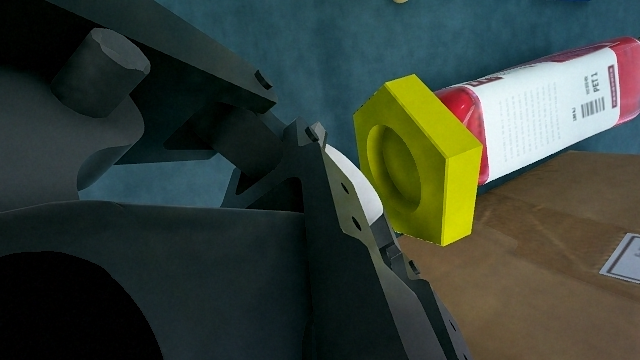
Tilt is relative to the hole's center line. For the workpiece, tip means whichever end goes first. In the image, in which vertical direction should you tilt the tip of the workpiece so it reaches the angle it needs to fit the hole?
Down
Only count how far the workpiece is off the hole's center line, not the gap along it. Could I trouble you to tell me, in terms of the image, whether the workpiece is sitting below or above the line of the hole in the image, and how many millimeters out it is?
Above, 2.7 mm
